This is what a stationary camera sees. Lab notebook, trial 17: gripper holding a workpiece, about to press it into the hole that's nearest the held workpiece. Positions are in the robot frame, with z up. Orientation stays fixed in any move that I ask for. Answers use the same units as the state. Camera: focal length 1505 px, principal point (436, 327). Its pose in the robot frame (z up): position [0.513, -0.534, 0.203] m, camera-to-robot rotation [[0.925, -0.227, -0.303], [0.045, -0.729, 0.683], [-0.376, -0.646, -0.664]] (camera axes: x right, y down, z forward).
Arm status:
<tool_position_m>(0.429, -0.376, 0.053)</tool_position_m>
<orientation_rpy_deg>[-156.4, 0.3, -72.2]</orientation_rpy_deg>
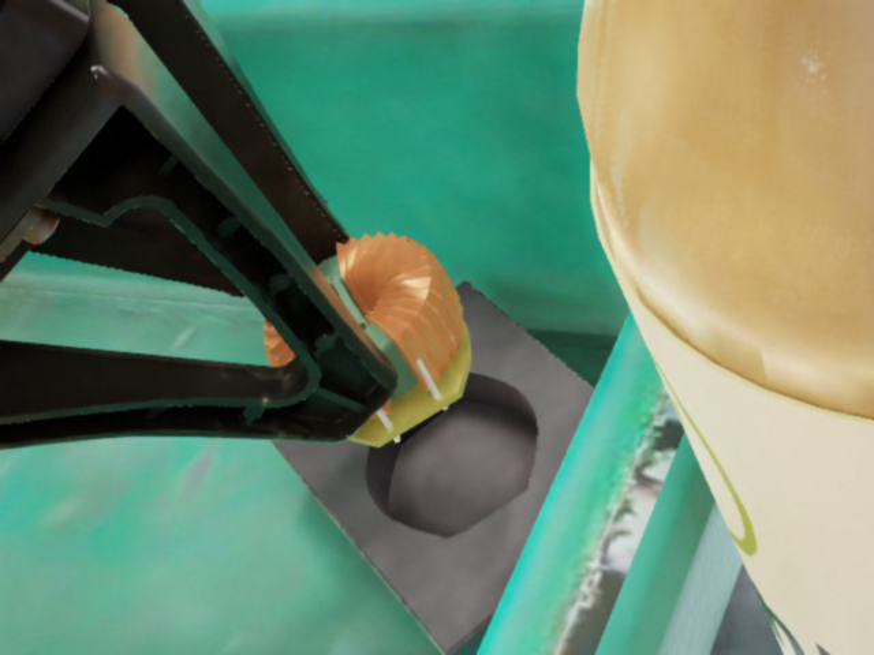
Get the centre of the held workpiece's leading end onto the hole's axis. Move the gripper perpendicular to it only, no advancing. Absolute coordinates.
(0.431, -0.377, 0.053)
